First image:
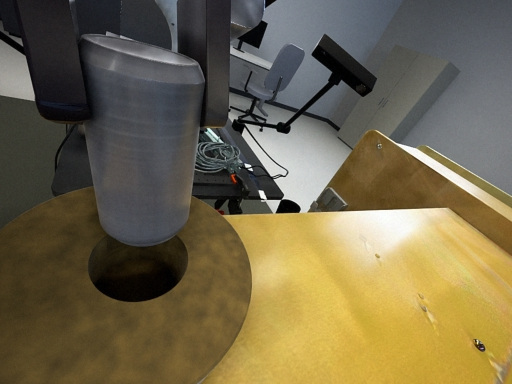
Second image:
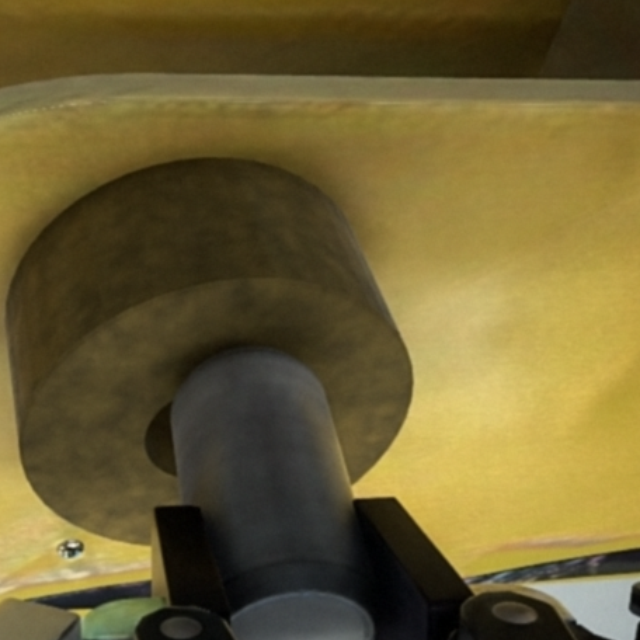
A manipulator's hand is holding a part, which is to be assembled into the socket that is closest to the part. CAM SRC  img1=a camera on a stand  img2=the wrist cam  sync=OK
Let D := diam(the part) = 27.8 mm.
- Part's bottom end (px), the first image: (147, 220)
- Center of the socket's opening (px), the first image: (143, 257)
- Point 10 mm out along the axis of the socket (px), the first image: (146, 238)
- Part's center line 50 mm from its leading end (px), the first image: (146, 67)
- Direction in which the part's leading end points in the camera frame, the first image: [-0.26, 0.80, 0.54]
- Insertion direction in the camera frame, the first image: [-0.38, 0.75, 0.55]
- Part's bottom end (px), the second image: (244, 396)
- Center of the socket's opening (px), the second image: (217, 433)
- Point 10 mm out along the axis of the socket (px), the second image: (228, 473)
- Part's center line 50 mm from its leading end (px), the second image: (289, 619)
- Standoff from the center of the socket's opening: 3 mm
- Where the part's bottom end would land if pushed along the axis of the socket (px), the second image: (241, 385)
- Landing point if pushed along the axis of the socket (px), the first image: (146, 226)
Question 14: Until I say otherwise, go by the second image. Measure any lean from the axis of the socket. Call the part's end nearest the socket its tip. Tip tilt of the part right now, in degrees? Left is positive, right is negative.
-4°
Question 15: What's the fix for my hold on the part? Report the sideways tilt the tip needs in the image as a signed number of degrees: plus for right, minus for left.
-4°
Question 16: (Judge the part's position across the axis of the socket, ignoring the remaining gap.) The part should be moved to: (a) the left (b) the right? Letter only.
a
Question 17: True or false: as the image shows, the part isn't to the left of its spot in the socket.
True
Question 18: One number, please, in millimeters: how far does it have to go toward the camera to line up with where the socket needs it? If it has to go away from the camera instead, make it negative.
-12 mm
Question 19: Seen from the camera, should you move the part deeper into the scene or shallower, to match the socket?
Deeper
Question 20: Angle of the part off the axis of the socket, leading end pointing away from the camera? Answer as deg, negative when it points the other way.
7
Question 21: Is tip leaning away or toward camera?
away
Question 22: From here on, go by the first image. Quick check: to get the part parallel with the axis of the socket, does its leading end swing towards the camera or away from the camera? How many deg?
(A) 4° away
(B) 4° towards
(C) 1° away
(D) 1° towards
A
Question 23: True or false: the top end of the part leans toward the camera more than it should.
False
